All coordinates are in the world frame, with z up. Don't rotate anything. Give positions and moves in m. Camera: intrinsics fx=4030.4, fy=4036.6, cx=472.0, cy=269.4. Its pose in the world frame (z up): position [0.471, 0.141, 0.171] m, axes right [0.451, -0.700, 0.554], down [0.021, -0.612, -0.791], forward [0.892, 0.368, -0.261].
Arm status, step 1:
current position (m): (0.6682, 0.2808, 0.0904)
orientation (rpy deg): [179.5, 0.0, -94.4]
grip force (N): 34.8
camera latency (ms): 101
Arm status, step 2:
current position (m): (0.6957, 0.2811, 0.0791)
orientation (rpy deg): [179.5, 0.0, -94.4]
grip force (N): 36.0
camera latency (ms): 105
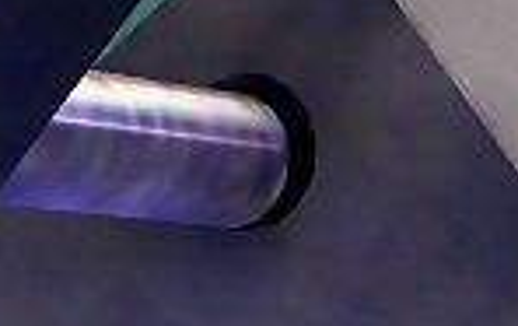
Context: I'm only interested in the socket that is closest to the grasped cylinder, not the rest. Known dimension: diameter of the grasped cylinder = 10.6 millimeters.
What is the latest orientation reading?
[179.5, 0.0, -94.4]
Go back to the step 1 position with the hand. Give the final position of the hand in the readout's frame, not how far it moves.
(0.6682, 0.2808, 0.0904)
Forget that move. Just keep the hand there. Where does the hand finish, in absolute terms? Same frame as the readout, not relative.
(0.6957, 0.2811, 0.0791)
